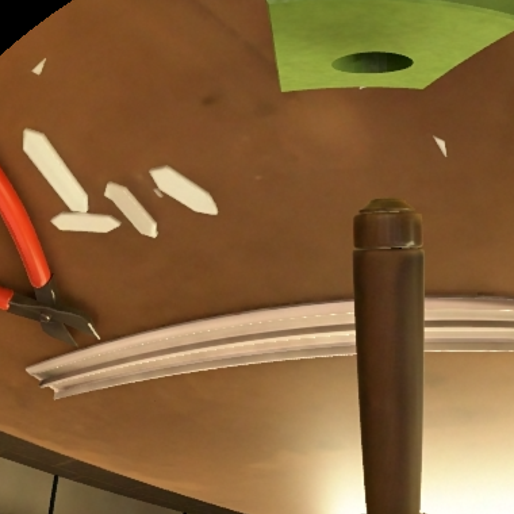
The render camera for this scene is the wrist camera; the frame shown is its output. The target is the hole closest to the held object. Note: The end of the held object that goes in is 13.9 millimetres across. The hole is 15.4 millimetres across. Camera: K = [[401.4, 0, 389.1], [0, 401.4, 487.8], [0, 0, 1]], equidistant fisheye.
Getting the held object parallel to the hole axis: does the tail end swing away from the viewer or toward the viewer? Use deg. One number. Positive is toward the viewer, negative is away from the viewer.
-6
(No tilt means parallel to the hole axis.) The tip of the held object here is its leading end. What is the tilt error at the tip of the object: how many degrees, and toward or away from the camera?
6° away from the camera
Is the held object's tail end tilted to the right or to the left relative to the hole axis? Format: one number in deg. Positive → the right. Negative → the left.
0
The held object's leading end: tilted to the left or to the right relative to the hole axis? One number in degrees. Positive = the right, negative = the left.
0
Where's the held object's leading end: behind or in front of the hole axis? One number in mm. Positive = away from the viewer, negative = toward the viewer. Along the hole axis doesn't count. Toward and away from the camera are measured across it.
-4
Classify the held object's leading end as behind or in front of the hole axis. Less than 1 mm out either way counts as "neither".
in front
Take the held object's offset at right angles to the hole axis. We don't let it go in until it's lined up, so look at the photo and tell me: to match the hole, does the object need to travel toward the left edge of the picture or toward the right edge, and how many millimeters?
Toward the left edge, 2 mm
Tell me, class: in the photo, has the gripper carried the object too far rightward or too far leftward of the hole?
It has carried it too far rightward.
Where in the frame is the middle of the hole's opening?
(372, 63)
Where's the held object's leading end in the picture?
(387, 199)
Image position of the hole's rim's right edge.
(413, 63)
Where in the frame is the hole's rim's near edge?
(371, 51)
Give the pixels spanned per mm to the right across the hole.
5.3
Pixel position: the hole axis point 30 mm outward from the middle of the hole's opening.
(376, 197)
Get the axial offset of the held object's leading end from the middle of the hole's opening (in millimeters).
30 mm
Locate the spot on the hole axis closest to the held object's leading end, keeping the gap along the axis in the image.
(376, 199)
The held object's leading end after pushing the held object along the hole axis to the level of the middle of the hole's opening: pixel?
(383, 57)
